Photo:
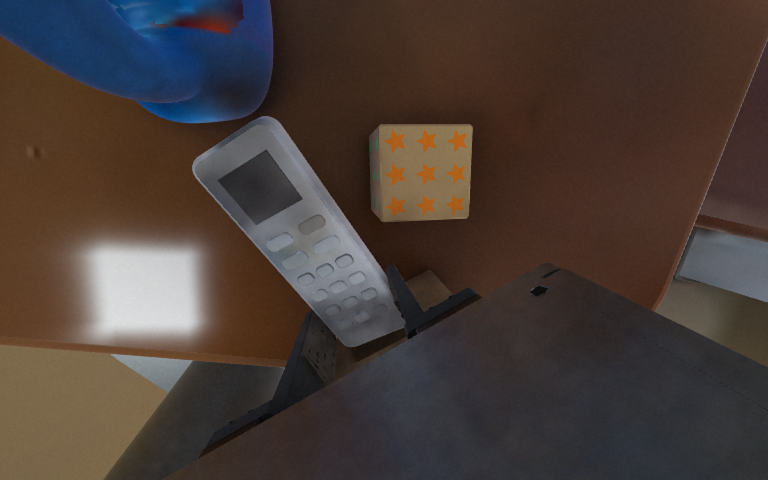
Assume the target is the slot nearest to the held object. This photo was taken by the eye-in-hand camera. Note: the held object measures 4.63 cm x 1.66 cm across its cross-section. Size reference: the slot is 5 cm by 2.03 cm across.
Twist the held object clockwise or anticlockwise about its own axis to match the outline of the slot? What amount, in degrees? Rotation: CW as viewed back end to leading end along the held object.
15° anticlockwise
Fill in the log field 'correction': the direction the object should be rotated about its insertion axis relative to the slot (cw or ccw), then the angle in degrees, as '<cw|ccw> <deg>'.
ccw 15
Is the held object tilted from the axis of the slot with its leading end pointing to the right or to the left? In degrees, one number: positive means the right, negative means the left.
7
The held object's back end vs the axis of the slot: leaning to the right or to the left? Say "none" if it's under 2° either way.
Left
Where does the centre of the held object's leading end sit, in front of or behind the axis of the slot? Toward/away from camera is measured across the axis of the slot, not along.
Behind
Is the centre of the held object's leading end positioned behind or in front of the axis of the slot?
Behind
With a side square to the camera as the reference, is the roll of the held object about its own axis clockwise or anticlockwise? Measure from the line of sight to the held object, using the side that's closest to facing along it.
Clockwise
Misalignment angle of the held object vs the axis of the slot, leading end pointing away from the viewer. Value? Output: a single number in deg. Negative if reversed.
10
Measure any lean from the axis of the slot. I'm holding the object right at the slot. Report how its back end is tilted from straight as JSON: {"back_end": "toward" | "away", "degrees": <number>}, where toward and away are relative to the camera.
{"back_end": "toward", "degrees": 10}
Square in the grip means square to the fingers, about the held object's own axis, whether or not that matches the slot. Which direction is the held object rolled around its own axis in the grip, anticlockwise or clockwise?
Clockwise
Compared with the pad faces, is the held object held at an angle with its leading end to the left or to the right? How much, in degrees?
1° right
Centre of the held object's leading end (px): (380,330)
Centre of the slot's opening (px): (383,338)
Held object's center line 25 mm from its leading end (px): (359,303)
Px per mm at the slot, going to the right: 1.6
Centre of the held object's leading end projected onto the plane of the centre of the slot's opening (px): (382,334)
